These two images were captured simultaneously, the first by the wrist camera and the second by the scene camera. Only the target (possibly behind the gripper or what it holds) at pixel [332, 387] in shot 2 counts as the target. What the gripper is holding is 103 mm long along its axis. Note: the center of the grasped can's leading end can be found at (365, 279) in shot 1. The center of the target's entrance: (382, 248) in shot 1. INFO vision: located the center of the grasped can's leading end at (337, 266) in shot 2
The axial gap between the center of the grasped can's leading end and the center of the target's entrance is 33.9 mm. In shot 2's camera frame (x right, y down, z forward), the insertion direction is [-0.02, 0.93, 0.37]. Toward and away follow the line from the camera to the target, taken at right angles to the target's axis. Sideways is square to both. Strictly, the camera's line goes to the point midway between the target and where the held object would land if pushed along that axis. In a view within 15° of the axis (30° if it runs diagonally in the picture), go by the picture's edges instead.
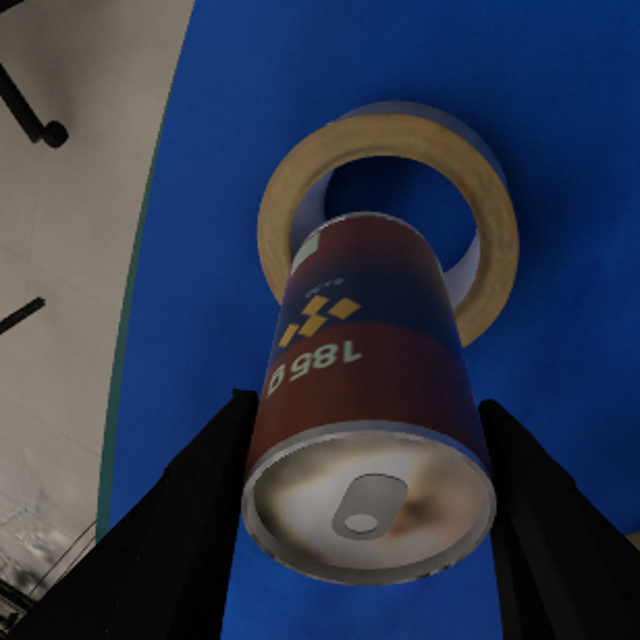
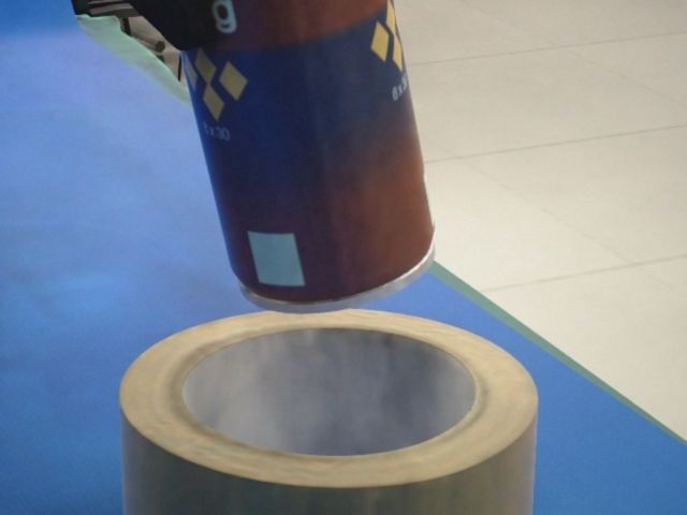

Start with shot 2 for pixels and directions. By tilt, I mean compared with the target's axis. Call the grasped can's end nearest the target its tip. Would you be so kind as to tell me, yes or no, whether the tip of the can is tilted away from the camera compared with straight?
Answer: Yes
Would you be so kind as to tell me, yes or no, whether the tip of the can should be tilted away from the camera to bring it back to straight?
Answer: No
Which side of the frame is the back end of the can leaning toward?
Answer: Left
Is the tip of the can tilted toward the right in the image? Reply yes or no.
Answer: yes
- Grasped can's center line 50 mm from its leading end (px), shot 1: (367, 366)
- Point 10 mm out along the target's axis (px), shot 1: (378, 257)
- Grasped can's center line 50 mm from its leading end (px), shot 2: (298, 83)
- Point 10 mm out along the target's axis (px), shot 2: (332, 352)
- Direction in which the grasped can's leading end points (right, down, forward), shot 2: [0.19, 0.89, 0.42]
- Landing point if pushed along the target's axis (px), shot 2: (334, 387)
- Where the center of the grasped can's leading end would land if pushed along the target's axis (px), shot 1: (381, 246)
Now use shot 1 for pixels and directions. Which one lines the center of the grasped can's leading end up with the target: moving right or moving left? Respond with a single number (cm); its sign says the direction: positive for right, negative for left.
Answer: 0.06
